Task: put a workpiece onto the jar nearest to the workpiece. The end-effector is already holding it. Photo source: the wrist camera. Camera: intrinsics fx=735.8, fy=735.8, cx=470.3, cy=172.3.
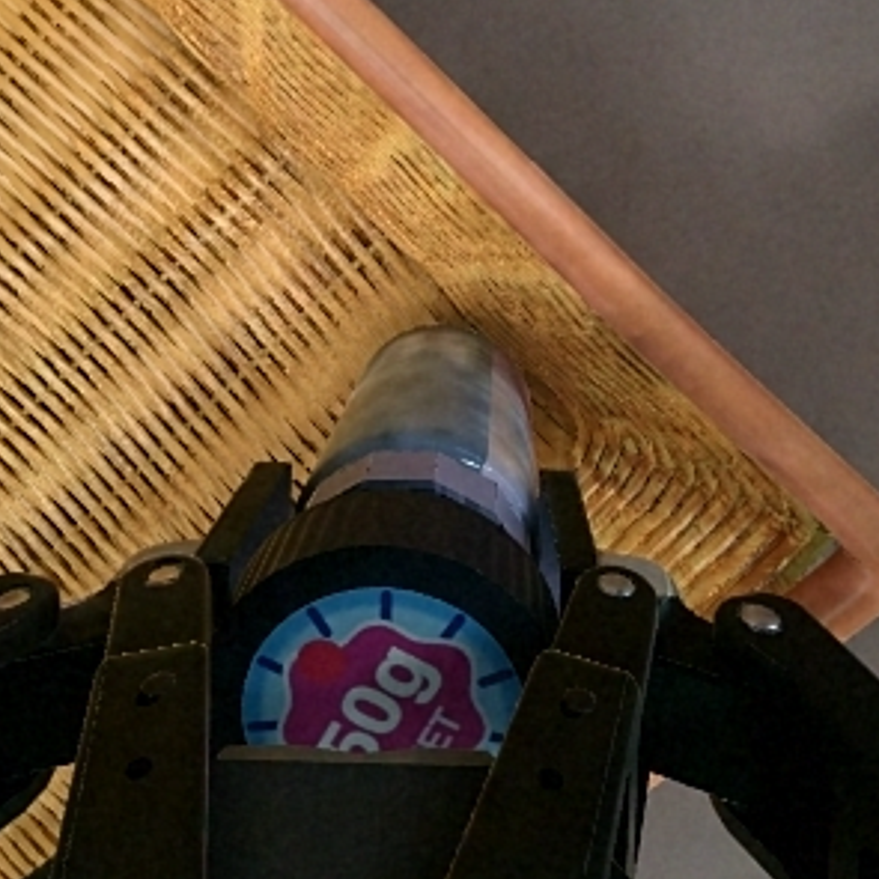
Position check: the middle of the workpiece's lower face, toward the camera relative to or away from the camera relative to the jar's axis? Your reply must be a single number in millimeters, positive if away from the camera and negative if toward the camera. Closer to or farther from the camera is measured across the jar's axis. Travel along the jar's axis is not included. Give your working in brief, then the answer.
Leading end at [394, 641], jar at [403, 601]
Gap along the axis ≈ 12.2 mm
Pushed straight on, it lands at [405, 588]
Its miss has a component of 13.1 px toward the camera
Scale that way ≈ 5.31 px/mm
Offset = 13.1 / 5.31 = 2.5 mm
=> -2.5
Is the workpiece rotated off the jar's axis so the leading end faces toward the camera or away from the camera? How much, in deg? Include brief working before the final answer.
Leading end at [394, 641]
10 mm back along its center line: [385, 695]
If it were straight, that would be at [383, 694]
The difference has a component of 0.8 px away from the camera
At about 6.3 px/mm, that's 0.8 / 6.3 = 0.1 mm
Its back end leans asin(0.1 / 10) = 1° that way, so its leading end points toward the camera
=> 1° toward
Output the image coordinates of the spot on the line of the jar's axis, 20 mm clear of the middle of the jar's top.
[383, 697]
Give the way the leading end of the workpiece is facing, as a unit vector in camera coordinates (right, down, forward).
[0.02, -0.14, 0.99]
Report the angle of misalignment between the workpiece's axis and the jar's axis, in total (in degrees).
2
